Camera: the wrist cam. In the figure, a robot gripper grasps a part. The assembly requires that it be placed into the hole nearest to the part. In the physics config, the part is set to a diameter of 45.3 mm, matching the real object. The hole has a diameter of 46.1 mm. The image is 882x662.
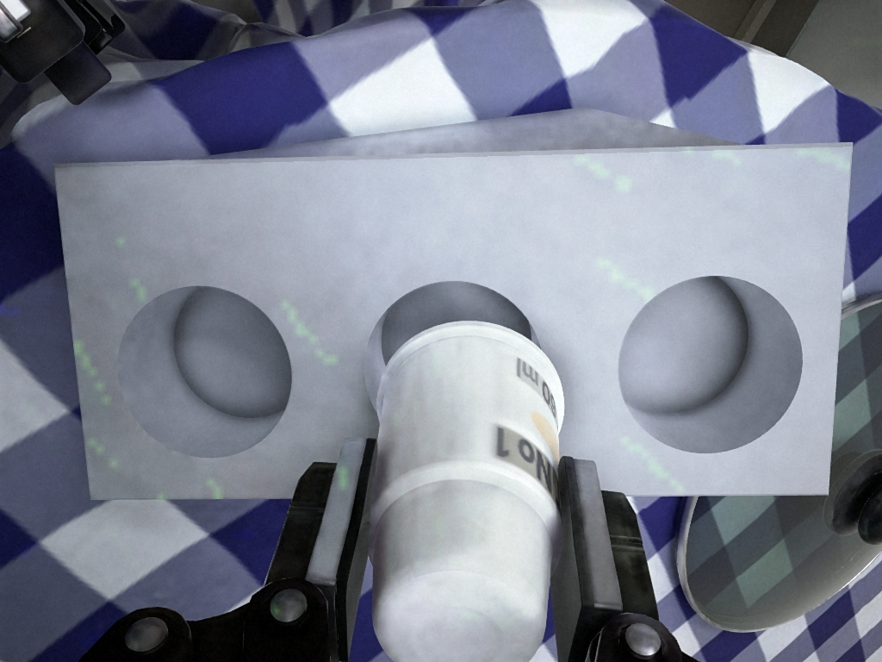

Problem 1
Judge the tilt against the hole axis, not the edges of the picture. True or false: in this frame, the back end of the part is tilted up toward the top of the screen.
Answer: False
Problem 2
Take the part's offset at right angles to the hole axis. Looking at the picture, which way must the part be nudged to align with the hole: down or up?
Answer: Up
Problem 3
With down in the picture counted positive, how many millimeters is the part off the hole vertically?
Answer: 5.9 mm
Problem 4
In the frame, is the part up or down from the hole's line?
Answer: It's down from the line in the frame.
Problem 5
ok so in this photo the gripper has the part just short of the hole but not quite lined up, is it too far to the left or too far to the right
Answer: too far to the right
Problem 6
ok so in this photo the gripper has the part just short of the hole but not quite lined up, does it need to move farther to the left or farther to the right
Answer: farther to the left
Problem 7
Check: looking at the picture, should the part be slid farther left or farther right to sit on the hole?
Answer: Farther left
